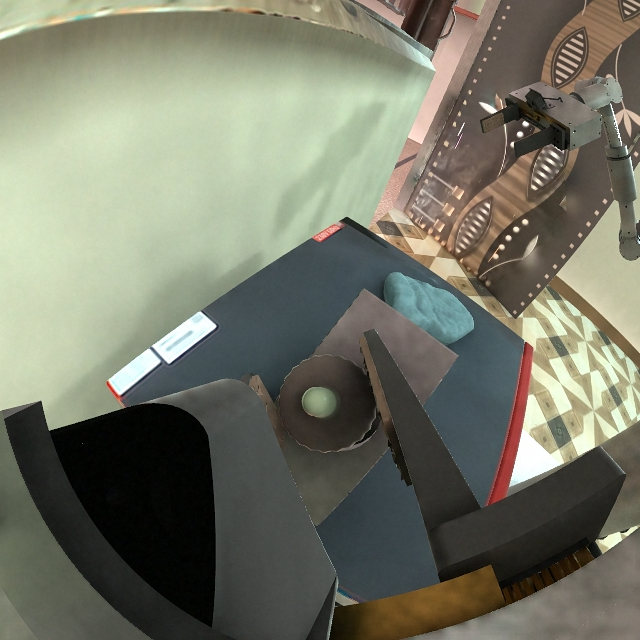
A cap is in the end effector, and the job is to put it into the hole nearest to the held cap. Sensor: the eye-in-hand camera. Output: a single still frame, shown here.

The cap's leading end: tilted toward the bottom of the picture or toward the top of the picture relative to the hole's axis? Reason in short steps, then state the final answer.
Leading end at [329, 403]
20 mm back along its center line: [317, 401]
If it were straight, that would be at [317, 404]
The difference has a component of 2.5 px toward the top of the picture
At about 3.15 px/mm, that's 2.5 / 3.15 = 0.8 mm
Its rear end leans asin(0.8 / 20) = 2° that way, so its leading end points toward the bottom of the picture
=> Down

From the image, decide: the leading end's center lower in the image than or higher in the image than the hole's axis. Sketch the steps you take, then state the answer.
Leading end at [329, 403], hole at [339, 409]
Gap along the axis ≈ 20.8 mm
Pushed straight in, it lands at [338, 403]
Its miss has a component of 6.4 px toward the top of the picture
Scale that way ≈ 2.27 px/mm
Offset = 6.4 / 2.27 = 2.8 mm
=> Higher
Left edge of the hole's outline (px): [299, 409]
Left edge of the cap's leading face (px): [284, 403]
